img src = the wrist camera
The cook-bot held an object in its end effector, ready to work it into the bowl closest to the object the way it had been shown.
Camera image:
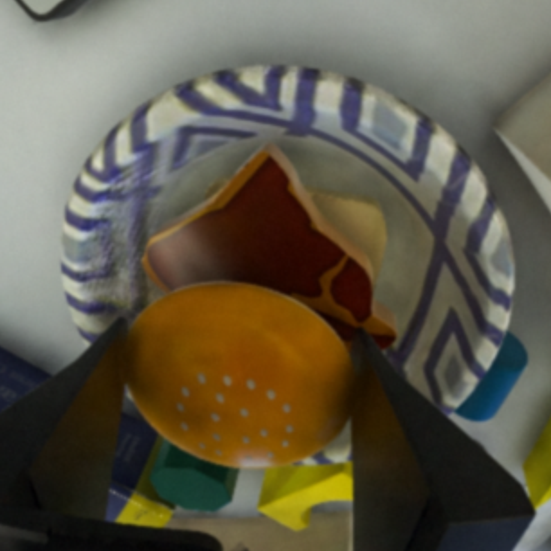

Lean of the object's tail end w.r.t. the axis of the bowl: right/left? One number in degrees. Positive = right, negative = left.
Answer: 1.0
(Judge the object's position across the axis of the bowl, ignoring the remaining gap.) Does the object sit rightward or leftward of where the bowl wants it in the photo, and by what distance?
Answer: Leftward, 6.3 mm
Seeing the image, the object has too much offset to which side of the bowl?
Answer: The left
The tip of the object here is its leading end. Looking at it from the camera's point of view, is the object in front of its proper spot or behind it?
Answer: behind
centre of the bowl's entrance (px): [273, 321]
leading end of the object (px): [239, 373]
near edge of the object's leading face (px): [261, 282]
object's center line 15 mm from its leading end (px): [229, 408]
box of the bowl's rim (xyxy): [78, 105, 487, 454]
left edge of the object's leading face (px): [132, 344]
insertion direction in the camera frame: [0.26, -0.57, 0.78]
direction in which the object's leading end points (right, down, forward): [0.24, -0.59, 0.77]
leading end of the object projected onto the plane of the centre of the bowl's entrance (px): [244, 353]
